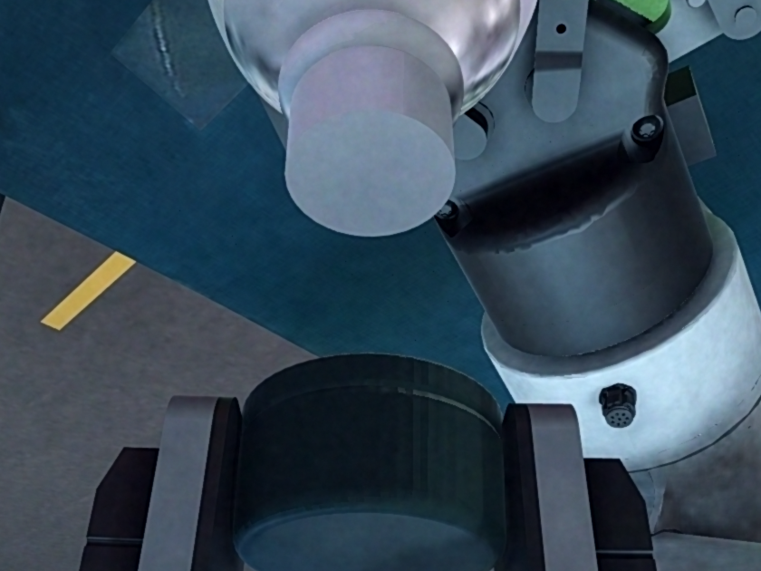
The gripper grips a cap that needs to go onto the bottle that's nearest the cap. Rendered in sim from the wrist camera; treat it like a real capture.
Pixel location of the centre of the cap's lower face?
[372, 422]
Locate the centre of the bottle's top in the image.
[370, 179]
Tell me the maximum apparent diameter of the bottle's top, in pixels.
169 px
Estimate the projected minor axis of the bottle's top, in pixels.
125 px
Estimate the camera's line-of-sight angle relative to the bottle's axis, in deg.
45°
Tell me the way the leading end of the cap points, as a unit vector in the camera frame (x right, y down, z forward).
[0.02, -0.85, 0.52]
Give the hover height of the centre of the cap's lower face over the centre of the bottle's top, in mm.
48.0 mm
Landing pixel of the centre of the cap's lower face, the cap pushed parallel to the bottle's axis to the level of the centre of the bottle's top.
[374, 146]
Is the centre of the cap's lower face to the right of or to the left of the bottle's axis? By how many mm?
Right, 0.6 mm
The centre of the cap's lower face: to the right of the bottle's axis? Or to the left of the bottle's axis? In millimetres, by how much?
Right, 0.6 mm
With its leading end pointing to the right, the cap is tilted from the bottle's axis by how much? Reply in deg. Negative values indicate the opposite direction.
1
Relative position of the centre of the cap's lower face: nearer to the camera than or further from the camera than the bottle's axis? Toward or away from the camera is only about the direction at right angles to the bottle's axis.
Nearer
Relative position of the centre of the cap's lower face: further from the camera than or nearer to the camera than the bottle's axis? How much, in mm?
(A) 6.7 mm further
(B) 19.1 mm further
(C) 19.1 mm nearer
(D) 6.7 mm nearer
D
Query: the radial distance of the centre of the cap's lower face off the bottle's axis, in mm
6.7 mm
